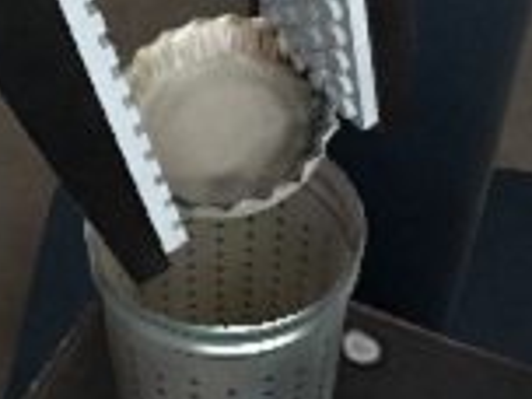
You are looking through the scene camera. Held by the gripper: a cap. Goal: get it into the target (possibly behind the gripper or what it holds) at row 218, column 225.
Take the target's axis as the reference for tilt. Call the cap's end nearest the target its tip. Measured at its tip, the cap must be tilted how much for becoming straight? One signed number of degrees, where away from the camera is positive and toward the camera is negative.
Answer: -11.1°
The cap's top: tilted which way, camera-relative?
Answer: Toward the camera.
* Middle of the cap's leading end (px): [227, 134]
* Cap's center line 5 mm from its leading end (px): [221, 109]
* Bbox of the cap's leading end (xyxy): [127, 55, 329, 223]
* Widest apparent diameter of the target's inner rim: 272 px
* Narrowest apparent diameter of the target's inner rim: 202 px
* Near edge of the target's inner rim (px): [224, 329]
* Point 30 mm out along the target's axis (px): [228, 40]
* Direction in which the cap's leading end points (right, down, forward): [0.06, 0.51, 0.86]
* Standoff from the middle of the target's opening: 15.4 mm
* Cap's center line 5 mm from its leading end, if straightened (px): [227, 103]
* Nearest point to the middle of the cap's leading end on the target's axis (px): [226, 133]
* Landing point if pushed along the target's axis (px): [225, 218]
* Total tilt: 14.2 deg
